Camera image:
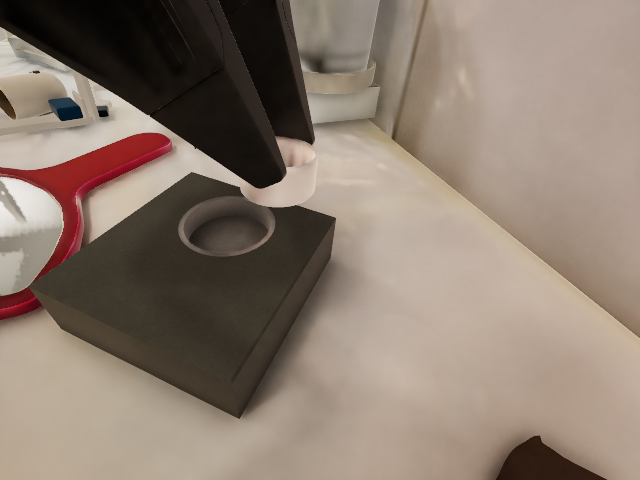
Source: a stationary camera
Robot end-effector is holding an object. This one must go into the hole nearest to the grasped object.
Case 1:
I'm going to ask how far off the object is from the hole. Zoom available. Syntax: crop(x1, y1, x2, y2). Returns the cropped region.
crop(170, 90, 470, 390)
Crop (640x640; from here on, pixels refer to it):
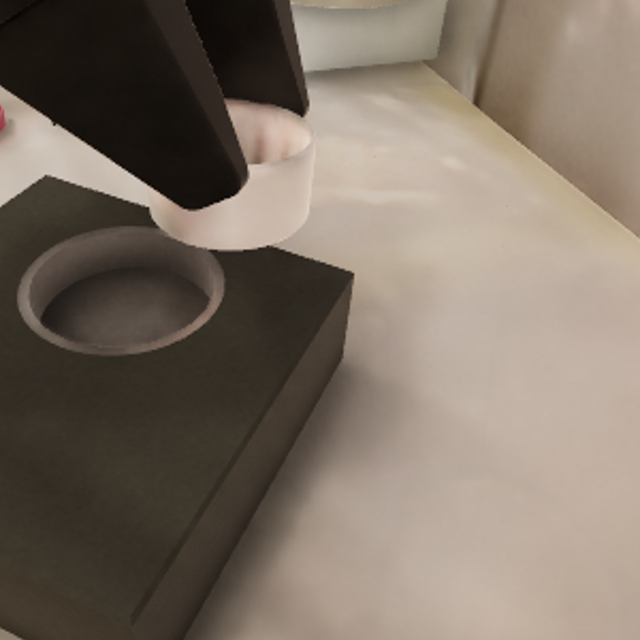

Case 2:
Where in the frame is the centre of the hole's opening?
(124,284)

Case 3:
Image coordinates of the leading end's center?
(230,211)

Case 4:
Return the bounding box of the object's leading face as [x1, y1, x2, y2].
[151, 177, 308, 253]

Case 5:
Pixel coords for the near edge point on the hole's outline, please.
(123,347)

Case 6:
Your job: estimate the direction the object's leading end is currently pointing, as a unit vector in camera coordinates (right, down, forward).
[-0.06, 0.80, 0.60]

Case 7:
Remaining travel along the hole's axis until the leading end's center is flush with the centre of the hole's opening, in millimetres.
15.0 mm

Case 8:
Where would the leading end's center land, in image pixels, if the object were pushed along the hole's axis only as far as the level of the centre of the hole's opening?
(231,278)

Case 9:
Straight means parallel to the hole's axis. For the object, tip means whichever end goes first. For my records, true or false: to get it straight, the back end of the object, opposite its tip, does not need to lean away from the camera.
True

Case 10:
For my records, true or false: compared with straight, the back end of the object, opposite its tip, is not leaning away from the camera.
False
